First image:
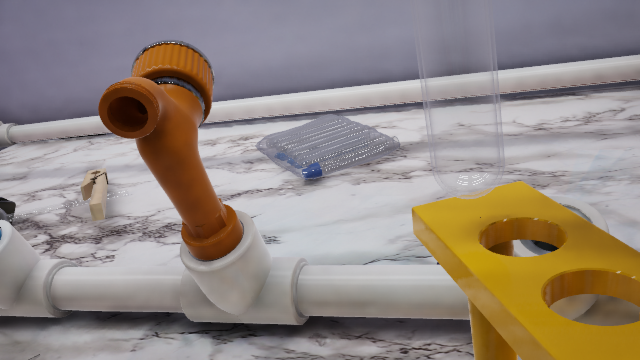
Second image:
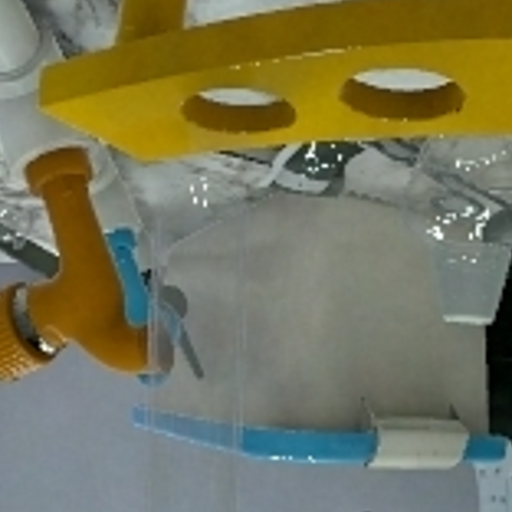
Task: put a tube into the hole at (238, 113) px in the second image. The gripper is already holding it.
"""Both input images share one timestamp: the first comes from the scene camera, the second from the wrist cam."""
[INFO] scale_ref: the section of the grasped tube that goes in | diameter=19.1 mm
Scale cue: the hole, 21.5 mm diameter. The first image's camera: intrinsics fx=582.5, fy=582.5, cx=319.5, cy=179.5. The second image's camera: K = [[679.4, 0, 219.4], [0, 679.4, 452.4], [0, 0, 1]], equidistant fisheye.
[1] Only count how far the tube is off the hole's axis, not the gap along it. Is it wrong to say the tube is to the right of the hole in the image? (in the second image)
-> Yes
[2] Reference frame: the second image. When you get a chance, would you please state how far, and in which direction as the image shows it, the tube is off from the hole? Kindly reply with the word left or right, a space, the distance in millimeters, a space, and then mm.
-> left 6.3 mm
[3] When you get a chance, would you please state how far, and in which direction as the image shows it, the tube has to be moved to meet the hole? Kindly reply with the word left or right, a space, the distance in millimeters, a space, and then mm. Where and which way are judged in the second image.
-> right 6.3 mm
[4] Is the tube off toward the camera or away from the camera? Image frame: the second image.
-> away from the camera
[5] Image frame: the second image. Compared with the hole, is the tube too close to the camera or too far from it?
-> Too far
